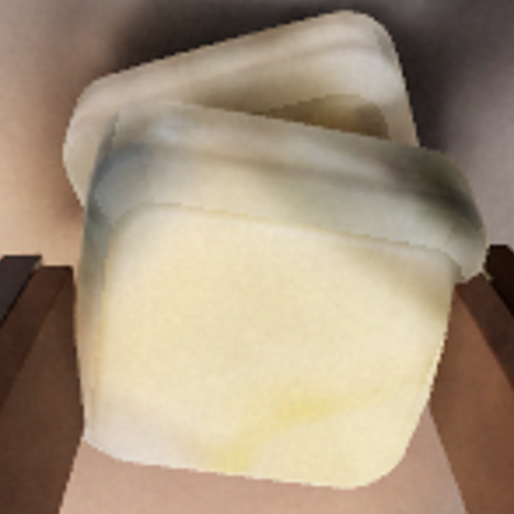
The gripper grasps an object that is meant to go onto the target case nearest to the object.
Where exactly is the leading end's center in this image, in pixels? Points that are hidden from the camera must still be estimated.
[262, 273]

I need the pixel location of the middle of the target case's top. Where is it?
[263, 247]

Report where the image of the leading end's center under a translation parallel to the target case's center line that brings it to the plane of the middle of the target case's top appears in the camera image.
[261, 251]

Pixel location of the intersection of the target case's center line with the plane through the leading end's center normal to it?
[264, 268]

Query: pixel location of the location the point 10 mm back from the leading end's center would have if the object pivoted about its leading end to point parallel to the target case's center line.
[263, 344]

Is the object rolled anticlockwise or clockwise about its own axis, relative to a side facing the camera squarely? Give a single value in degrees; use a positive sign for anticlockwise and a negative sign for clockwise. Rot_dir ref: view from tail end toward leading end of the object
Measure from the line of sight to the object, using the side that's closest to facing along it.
-13

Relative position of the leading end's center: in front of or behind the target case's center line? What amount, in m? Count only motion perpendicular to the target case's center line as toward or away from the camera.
behind, 0.0006 m

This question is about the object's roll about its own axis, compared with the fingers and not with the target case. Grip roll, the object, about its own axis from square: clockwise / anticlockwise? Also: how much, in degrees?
clockwise, 12°

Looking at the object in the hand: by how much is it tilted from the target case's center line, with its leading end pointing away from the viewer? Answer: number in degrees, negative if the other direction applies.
3

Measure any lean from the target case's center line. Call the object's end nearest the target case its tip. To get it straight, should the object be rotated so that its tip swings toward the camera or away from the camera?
Toward the camera

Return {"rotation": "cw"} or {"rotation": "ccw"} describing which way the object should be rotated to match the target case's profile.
{"rotation": "ccw"}

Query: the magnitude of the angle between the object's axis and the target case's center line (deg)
3°
